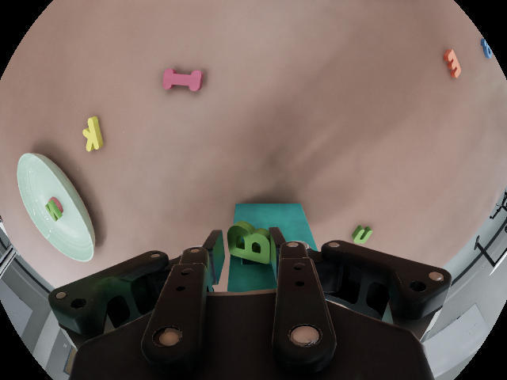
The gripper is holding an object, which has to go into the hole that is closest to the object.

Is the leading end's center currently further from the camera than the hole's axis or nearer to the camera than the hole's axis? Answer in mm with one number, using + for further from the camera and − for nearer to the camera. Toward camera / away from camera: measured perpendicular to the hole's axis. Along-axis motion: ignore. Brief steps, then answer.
Leading end at (250, 256), hole at (264, 259)
Gap along the axis ≈ 3.7 mm
Pushed straight in, it lands at (250, 259)
Its miss has a component of 0.8 px nearer to the camera
Scale that way ≈ 1.07 px/mm
Offset = 0.8 / 1.07 = 0.7 mm
Answer: -0.7
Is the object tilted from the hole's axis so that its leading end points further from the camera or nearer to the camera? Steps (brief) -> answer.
If it were straight, the object would be seen about 40° from end-on
It's seen about 54° from end-on
Its tail end leans 54 - 40 = 14° further from the camera, so its leading end points nearer to the camera
Answer: Nearer
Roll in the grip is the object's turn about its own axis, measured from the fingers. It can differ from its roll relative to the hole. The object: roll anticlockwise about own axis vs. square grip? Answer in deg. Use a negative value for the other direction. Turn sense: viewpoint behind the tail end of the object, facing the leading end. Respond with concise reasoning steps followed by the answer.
Across its leading end, its midline runs from (232, 251) to (270, 261)
Square in the fingers, that would run from (229, 257) to (272, 255)
So it's rolled about 27° clockwise
Answer: -27
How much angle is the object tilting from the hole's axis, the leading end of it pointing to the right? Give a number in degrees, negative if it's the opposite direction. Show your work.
Leading end at (250, 256)
20 mm back along its center line: (250, 231)
If it were straight, that would be at (250, 236)
The difference has a component of 1.1 px to the left
At about 1.56 px/mm, that's 1.1 / 1.56 = 0.7 mm
Its tail end leans asin(0.7 / 20) = 2° that way, so its leading end points to the right
Answer: 2
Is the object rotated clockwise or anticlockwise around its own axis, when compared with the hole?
Clockwise
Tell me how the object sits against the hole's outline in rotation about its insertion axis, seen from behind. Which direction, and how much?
Clockwise, 25 degrees
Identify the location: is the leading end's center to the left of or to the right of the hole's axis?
Left
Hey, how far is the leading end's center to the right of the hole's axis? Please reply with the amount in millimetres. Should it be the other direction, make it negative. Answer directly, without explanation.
-9.3
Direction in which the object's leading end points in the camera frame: [0.01, 0.96, 0.27]
